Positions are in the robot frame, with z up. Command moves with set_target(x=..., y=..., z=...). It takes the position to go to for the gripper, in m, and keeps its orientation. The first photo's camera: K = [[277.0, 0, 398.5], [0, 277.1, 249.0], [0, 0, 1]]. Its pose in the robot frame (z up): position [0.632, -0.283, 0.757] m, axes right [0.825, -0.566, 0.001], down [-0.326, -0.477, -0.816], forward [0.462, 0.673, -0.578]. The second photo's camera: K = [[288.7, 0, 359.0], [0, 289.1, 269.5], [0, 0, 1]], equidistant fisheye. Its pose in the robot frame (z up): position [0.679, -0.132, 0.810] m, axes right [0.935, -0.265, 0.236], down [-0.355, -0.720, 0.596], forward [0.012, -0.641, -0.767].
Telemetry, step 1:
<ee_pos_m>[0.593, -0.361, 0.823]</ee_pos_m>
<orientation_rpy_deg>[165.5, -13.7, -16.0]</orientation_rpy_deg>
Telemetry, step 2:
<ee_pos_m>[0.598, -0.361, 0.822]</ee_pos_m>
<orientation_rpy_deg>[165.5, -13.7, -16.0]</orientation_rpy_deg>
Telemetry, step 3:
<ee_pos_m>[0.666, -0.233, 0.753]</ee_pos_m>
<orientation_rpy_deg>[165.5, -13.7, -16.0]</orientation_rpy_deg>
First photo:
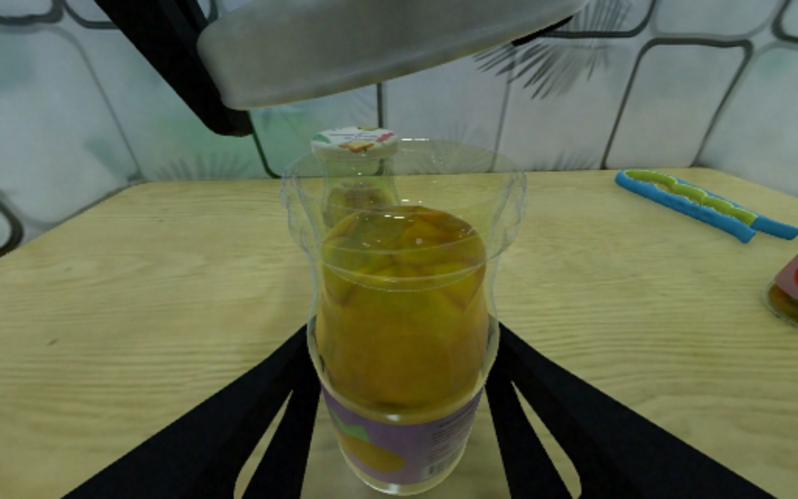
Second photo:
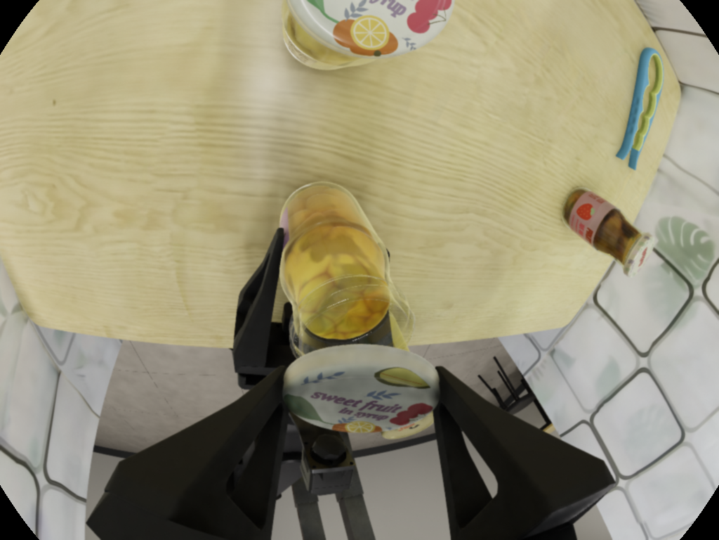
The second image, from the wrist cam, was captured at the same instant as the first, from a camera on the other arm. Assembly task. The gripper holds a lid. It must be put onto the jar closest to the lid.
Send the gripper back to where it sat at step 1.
set_target(x=0.593, y=-0.361, z=0.823)
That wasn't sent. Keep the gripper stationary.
set_target(x=0.666, y=-0.233, z=0.753)
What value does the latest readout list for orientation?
[165.5, -13.7, -16.0]
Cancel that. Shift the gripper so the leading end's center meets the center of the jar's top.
set_target(x=0.669, y=-0.232, z=0.732)
